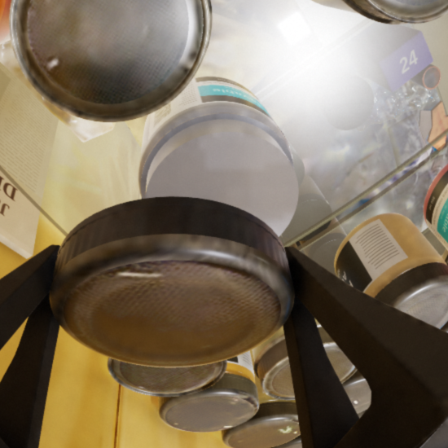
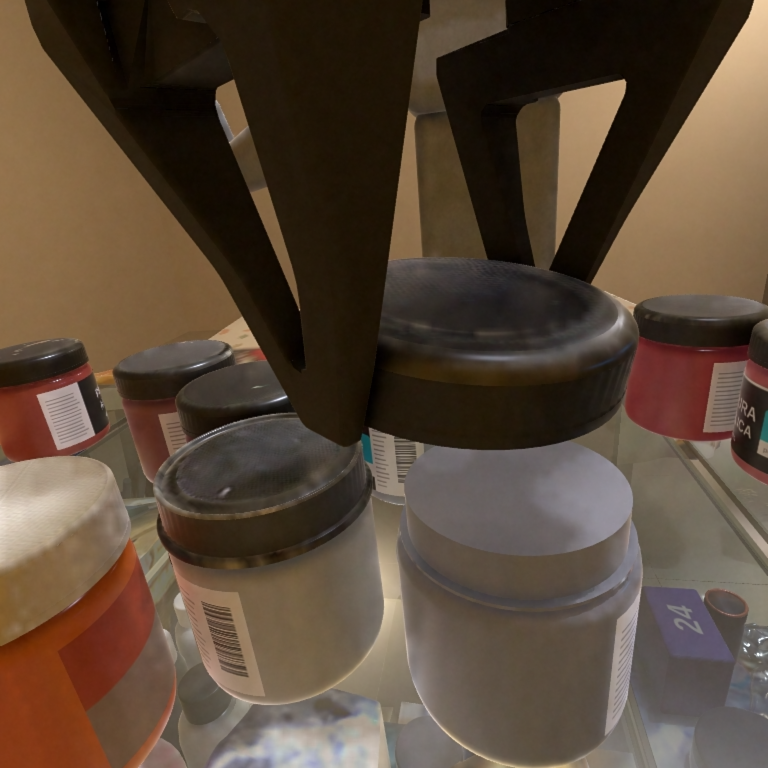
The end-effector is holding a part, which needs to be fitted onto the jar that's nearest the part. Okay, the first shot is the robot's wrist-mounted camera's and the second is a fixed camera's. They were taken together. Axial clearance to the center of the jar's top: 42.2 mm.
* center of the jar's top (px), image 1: x=223, y=204
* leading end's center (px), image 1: x=171, y=281
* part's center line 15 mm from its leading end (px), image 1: x=172, y=324
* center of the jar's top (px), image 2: x=511, y=480
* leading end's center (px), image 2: x=458, y=358
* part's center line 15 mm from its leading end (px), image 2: x=465, y=294
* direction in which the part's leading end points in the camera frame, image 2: [-0.02, 0.88, 0.48]
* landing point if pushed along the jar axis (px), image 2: x=464, y=514
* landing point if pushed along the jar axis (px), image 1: x=170, y=204
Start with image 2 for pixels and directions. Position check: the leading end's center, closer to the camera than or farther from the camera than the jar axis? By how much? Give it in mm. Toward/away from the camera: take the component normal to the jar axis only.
closer, 17 mm
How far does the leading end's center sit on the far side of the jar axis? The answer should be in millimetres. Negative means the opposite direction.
-17
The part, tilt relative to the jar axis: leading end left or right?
left
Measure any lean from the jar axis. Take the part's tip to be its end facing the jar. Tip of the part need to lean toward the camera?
Yes
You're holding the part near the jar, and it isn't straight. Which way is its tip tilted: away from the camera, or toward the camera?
away
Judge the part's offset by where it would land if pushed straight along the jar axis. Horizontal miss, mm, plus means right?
-12 mm
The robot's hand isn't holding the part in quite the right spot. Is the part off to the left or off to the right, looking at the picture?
It's off to the left.
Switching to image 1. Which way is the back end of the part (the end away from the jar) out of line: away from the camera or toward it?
Away from the camera
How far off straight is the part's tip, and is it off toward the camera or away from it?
10.0°, toward the camera
